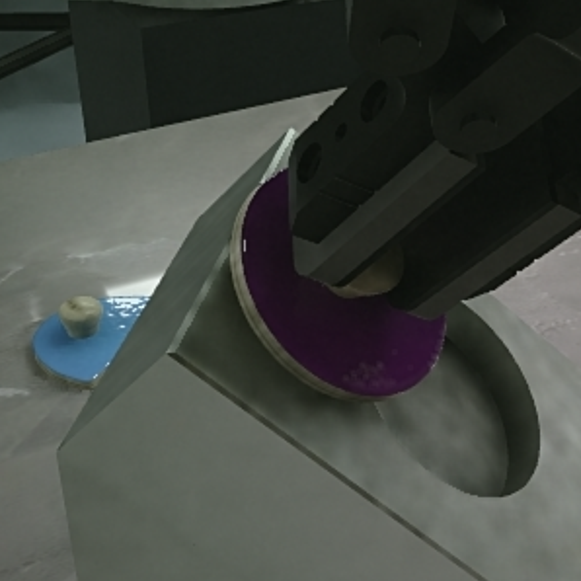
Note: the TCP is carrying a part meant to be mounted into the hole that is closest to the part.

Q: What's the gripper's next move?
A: Swing the part's rear end 5° toward the top of the picture and 8° to the far side, pivoting on its leading end. Move the part 2.6 cm toward the bottom of the picture and 1.4 cm to the far side. Then guide it straight in.

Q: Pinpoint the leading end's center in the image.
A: x=338, y=284

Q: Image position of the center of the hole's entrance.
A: x=453, y=385

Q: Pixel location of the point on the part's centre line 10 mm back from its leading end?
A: x=374, y=259

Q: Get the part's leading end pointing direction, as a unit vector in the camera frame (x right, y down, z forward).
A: [-0.68, 0.43, 0.59]

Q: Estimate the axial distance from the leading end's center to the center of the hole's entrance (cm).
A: 0.4 cm

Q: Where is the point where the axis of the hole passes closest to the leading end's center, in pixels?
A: x=467, y=375

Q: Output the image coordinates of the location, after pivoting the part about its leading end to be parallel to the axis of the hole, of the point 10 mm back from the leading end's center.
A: x=375, y=252

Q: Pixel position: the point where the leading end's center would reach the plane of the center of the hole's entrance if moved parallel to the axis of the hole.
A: x=324, y=295
